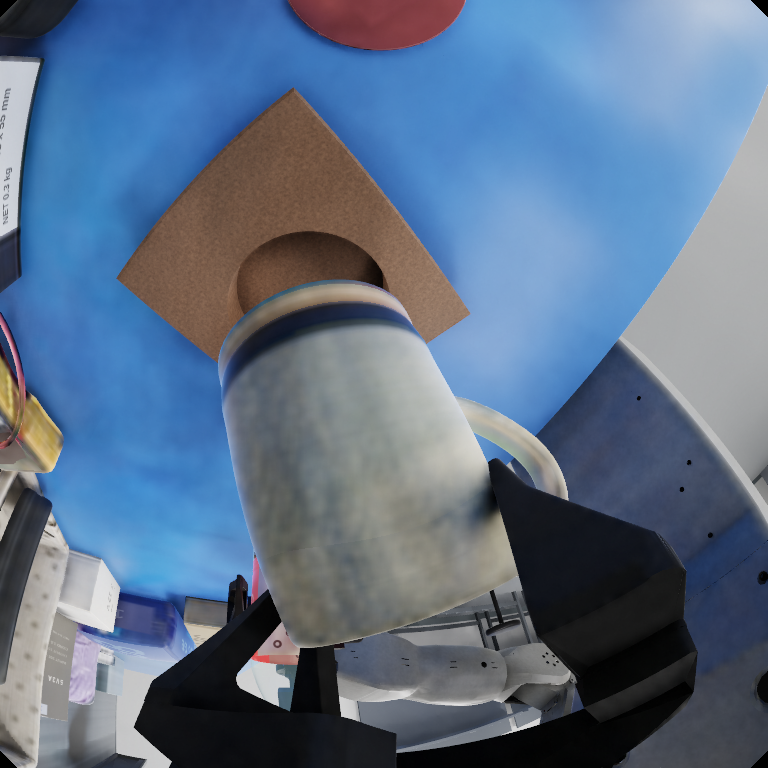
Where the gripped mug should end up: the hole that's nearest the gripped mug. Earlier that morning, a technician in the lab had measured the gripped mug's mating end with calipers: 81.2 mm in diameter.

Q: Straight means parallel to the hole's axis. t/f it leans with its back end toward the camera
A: false
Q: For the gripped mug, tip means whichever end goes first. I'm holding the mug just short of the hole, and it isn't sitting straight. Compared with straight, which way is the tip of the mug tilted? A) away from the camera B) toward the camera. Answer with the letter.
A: B
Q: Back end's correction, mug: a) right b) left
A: b
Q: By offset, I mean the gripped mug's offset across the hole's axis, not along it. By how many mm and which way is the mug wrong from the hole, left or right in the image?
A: 4.1 mm right
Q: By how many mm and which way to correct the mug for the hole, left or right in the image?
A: 4.1 mm left
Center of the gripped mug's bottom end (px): (317, 357)
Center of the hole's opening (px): (308, 311)
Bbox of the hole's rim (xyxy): [227, 231, 390, 376]
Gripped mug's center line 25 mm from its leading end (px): (334, 409)
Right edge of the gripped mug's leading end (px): (407, 340)
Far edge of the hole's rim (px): (308, 376)
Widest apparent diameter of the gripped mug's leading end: 197 px
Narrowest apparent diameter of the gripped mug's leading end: 123 px
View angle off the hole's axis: 28°
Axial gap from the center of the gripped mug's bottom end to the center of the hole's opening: 40.9 mm
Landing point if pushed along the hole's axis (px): (316, 310)
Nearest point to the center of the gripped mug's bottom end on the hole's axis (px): (307, 357)
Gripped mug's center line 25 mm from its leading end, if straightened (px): (318, 398)
